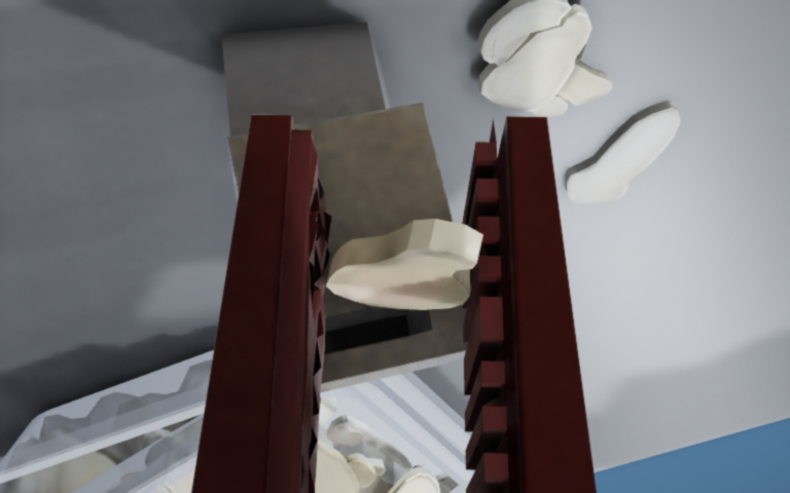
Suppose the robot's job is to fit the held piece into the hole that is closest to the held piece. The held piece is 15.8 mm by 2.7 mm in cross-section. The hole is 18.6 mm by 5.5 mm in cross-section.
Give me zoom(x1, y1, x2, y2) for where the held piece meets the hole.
zoom(230, 130, 490, 390)
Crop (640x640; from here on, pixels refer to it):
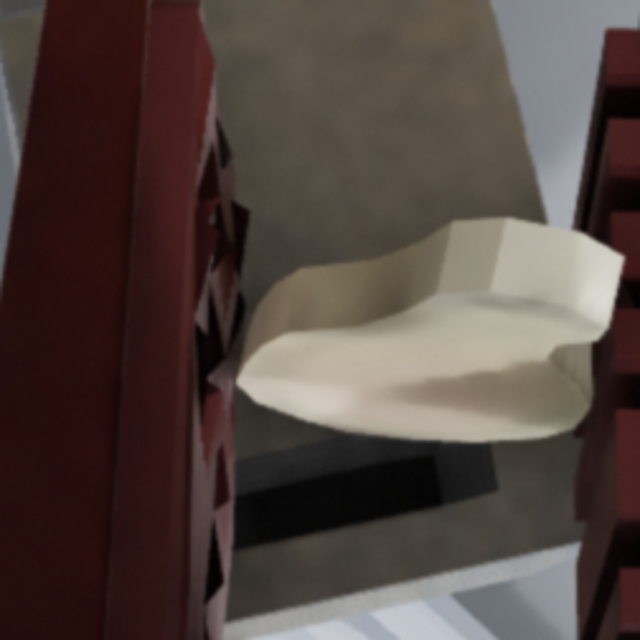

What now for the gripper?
Turn the held piece 19.4 deg anticlockwise, as seen from its back end. Then slide it straight in.

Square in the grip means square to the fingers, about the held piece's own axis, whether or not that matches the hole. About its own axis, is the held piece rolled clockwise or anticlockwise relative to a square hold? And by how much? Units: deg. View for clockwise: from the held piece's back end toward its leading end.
5.3 deg clockwise

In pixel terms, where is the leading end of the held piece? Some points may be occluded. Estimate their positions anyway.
[394, 411]

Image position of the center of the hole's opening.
[345, 480]

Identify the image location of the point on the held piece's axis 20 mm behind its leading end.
[453, 335]

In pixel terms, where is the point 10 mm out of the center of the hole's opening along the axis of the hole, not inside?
[364, 458]

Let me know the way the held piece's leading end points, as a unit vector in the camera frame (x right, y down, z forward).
[-0.12, 0.21, 0.97]

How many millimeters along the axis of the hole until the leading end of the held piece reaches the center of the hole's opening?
Hard to tell from nearly end-on: probably 18 to 32 mm. A side view would help.

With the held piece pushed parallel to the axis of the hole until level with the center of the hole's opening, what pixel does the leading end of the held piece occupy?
[340, 475]

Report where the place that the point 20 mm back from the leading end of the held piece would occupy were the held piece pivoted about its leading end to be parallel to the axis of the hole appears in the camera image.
[457, 337]

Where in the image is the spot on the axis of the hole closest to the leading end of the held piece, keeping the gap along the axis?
[400, 418]
